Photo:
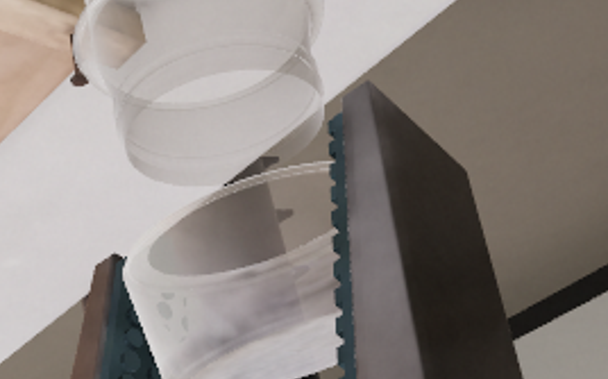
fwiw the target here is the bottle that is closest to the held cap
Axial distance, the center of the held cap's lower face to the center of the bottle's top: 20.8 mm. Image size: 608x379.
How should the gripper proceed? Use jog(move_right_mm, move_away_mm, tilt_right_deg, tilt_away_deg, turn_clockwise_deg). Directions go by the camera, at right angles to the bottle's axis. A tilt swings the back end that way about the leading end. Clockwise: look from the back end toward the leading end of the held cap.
jog(-1.0, 0.3, -5, -7, 0)
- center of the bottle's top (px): [222, 116]
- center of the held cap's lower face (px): [257, 228]
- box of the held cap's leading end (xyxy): [121, 158, 389, 287]
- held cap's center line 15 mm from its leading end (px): [289, 319]
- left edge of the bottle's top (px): [119, 142]
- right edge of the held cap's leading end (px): [390, 183]
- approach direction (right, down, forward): [-0.24, -0.88, 0.42]
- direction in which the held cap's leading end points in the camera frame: [-0.32, -0.90, 0.29]
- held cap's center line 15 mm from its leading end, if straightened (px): [280, 318]
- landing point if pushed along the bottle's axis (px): [228, 114]
